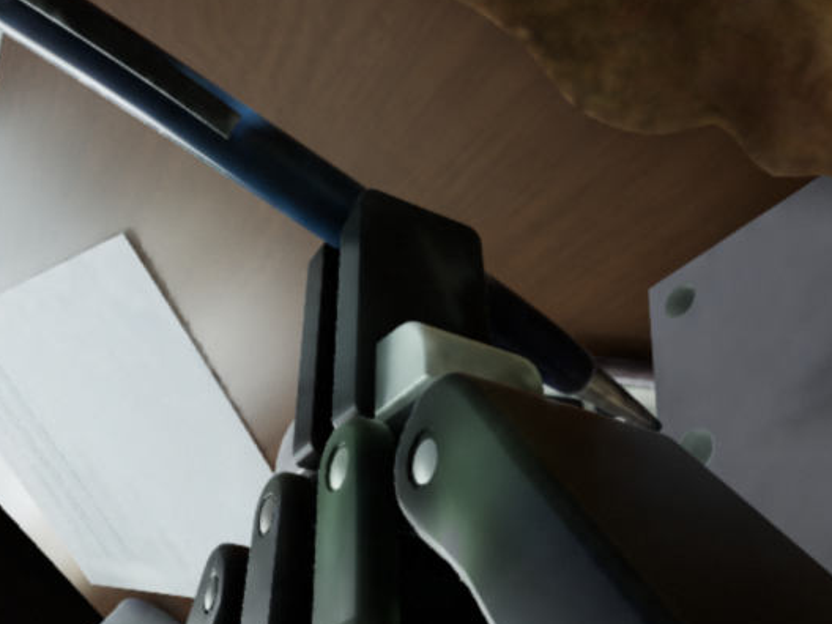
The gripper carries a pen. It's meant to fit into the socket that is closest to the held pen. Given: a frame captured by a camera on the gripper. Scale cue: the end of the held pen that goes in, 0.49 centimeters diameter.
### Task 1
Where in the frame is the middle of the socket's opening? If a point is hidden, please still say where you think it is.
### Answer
[694, 450]
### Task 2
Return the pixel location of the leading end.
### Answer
[659, 429]
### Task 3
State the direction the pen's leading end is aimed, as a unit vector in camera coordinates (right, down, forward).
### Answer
[0.83, 0.54, 0.15]
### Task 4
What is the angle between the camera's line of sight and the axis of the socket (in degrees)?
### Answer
49°
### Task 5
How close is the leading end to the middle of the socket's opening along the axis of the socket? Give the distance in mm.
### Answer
9.7 mm
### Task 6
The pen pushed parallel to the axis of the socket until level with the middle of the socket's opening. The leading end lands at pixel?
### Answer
[702, 451]
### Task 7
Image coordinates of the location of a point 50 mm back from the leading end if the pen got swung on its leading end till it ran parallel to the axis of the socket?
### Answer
[410, 301]
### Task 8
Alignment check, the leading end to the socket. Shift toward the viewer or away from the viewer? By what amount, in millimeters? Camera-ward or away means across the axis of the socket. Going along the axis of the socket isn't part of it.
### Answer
away, 1.8 mm
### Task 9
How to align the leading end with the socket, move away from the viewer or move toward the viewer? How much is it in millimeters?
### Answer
away, 1.8 mm
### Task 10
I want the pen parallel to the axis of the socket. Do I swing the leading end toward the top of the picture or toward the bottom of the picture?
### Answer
up
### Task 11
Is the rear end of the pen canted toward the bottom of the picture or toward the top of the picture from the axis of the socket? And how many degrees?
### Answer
up, 6°
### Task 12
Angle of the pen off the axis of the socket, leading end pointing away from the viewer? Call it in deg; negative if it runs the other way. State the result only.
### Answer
-5
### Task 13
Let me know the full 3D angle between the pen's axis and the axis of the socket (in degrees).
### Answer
8°
